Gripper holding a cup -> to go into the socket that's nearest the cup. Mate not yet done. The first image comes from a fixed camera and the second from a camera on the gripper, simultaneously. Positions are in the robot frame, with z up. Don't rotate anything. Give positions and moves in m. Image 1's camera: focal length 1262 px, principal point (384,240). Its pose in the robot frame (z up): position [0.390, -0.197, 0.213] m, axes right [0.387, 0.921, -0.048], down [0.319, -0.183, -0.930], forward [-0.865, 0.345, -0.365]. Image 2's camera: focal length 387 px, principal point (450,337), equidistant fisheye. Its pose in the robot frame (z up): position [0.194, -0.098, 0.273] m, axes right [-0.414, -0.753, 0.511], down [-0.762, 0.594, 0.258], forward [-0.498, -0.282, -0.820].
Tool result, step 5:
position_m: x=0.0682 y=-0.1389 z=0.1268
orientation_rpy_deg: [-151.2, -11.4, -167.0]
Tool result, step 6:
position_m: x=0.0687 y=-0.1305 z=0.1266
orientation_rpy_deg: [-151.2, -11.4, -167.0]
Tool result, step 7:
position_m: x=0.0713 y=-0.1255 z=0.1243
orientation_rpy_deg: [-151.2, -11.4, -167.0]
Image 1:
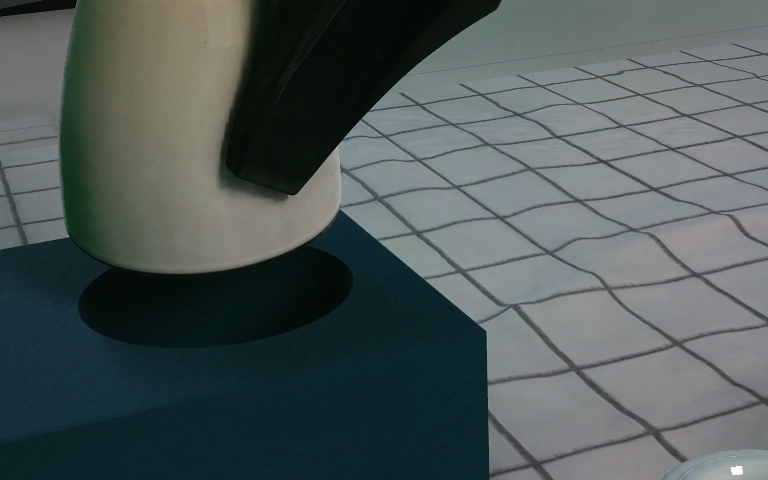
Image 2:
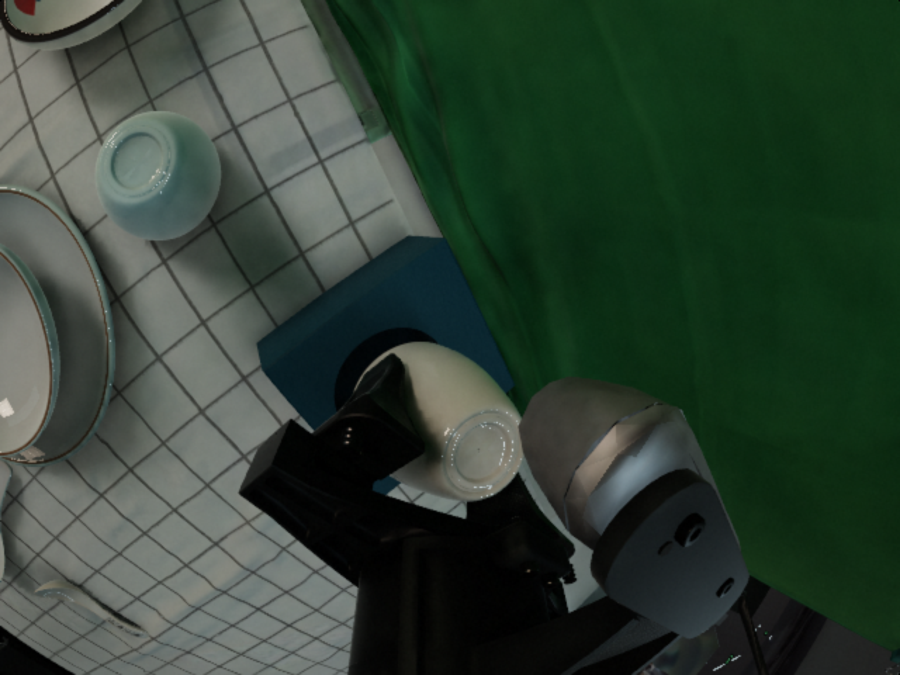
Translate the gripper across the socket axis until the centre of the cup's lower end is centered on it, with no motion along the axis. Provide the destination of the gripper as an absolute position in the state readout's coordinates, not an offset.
x=0.0745 y=-0.1252 z=0.1243
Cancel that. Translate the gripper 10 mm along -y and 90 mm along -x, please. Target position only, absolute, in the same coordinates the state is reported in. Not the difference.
x=-0.0187 y=-0.1355 z=0.1243
